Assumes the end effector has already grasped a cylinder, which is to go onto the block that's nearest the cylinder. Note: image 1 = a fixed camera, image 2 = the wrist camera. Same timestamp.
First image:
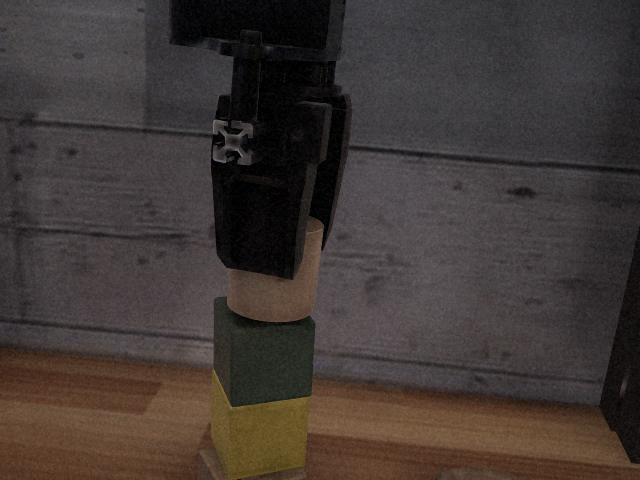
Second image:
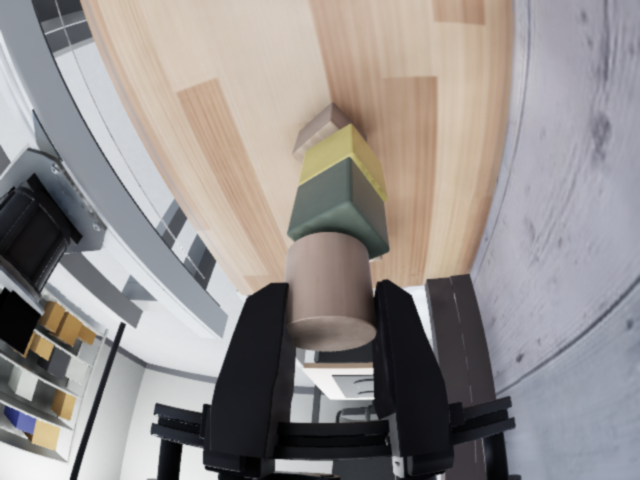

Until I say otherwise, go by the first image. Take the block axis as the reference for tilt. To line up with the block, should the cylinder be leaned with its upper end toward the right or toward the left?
Its upper end should be leaned toward the left.

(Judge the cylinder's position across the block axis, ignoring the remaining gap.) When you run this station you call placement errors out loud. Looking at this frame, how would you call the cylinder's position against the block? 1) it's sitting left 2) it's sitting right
2

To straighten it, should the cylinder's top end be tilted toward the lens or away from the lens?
Toward the lens, 3 degrees.

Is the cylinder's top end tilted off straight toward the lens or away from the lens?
Away from the lens, 3 degrees.

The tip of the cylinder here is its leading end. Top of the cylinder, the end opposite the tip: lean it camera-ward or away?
Camera-ward

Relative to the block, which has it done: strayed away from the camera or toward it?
toward

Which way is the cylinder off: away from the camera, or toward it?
toward
